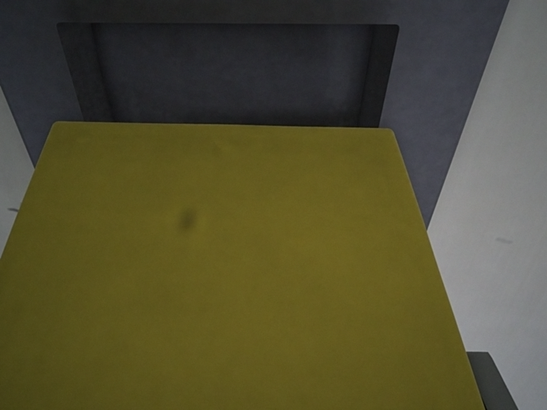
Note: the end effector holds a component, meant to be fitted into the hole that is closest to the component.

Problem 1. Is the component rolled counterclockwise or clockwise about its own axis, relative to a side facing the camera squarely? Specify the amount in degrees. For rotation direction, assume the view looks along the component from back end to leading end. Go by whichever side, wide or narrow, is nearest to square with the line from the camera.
0°
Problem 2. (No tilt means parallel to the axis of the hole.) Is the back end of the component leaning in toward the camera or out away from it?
toward
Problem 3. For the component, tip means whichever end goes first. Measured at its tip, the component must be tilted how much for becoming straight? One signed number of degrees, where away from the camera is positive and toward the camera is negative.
-2°
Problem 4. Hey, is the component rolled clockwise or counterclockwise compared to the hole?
Clockwise
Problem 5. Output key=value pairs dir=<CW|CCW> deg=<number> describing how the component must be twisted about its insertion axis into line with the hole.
dir=CCW deg=2
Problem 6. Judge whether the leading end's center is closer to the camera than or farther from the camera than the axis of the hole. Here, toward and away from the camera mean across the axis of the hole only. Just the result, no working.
Farther
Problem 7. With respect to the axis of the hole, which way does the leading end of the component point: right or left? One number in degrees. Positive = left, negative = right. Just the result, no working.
+1
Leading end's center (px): (226, 235)
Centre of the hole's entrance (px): (234, 152)
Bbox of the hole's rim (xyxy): [55, 22, 400, 242]
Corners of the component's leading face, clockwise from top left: (52, 118), (393, 125), (342, 314), (106, 315)
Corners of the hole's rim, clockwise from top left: (55, 22), (400, 24), (354, 240), (119, 242)
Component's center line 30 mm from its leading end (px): (224, 365)
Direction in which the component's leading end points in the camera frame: [-0.05, -0.71, 0.70]
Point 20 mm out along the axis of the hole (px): (233, 222)
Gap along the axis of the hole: 15.4 mm
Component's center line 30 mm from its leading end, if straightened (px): (222, 368)
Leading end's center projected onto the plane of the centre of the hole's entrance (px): (228, 184)
